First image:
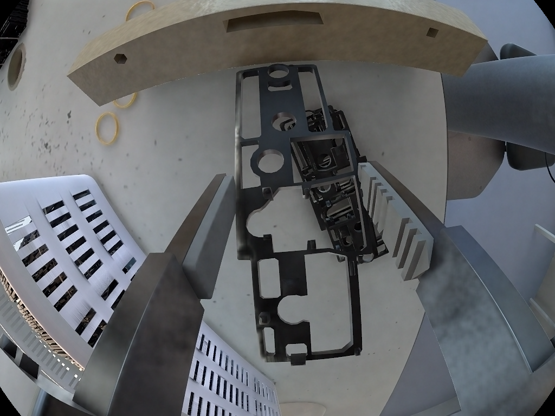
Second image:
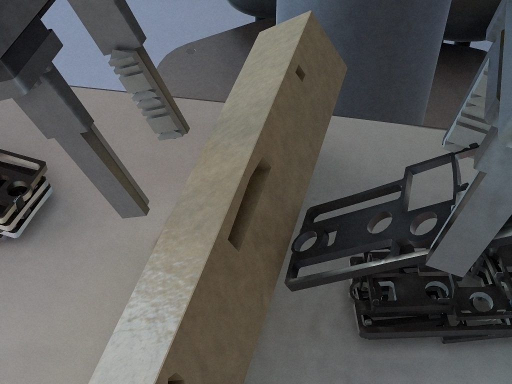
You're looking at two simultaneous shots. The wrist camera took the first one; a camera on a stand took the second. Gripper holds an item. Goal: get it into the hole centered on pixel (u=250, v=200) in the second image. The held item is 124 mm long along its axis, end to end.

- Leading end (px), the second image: [293, 249]
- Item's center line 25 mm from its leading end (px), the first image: [280, 101]
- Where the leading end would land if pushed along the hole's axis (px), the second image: [288, 250]
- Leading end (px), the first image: [275, 66]
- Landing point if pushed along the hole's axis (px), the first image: [275, 63]
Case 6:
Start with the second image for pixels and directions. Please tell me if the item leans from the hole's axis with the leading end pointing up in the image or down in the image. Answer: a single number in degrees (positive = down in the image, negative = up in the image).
2
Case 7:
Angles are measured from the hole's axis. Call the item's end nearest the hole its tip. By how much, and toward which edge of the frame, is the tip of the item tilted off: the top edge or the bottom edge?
2° toward the bottom edge
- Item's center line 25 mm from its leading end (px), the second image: [351, 234]
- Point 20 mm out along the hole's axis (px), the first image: [276, 43]
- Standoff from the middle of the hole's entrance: 2.6 mm
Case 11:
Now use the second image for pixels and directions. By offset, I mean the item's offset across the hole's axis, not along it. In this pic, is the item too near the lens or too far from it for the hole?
Too far
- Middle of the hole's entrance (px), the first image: [273, 18]
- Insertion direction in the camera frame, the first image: [-0.05, -0.97, 0.24]
